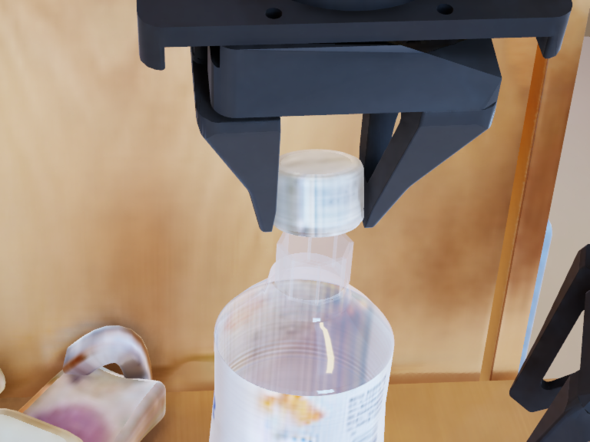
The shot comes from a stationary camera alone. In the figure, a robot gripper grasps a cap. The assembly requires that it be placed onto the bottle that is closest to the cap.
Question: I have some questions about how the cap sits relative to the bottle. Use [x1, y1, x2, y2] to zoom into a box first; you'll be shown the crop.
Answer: [260, 160, 440, 340]
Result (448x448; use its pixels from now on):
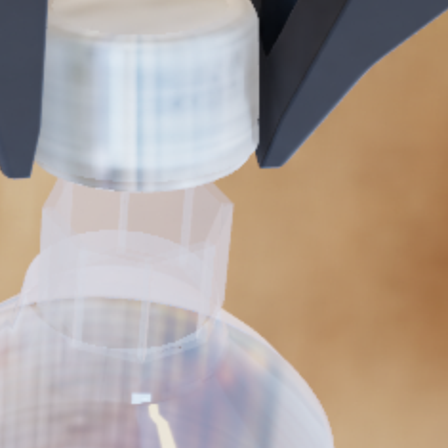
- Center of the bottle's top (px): (138, 206)
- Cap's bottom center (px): (140, 153)
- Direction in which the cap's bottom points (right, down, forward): [0.01, 0.93, 0.37]
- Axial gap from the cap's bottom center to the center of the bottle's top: 9 mm
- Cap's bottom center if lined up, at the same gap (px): (142, 149)
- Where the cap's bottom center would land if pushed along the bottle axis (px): (136, 210)

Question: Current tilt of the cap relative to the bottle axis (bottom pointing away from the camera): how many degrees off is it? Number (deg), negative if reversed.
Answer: -13

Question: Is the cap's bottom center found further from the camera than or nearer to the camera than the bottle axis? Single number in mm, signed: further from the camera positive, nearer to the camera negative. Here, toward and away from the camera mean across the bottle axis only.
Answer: -1

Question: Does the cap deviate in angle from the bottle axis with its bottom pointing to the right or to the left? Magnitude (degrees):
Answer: Right, 4°
